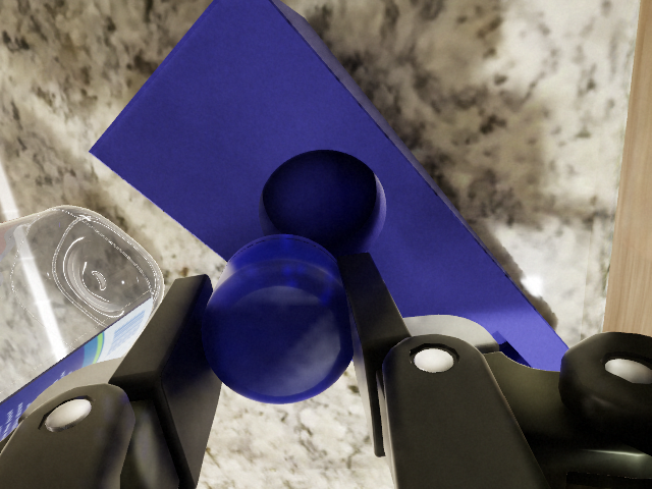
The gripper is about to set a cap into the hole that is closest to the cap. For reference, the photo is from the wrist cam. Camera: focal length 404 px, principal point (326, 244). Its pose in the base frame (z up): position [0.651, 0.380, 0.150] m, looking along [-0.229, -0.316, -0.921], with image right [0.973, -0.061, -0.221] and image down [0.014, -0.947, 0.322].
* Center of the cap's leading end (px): (283, 296)
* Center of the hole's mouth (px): (323, 213)
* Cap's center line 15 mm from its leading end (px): (281, 325)
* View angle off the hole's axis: 22.7 deg
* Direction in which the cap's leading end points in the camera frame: [-0.07, -0.26, 0.96]
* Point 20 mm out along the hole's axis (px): (329, 250)
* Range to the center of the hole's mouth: 10.1 cm
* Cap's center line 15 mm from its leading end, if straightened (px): (281, 337)
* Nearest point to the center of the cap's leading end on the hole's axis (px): (326, 235)
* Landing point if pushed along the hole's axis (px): (284, 269)
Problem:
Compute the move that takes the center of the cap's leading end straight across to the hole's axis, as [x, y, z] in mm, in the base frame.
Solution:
[11.2, 15.0, -0.9]
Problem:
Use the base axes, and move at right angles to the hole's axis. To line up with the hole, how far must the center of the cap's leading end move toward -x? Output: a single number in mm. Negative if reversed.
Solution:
-11.2
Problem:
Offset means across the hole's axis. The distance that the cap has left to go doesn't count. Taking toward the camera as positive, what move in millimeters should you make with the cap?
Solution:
15.5 mm
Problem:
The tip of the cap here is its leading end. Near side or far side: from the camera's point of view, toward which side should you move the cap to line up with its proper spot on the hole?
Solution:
Near side
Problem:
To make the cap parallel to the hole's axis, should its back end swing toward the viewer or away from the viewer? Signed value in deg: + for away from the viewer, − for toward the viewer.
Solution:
11.4
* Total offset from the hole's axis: 18.7 mm
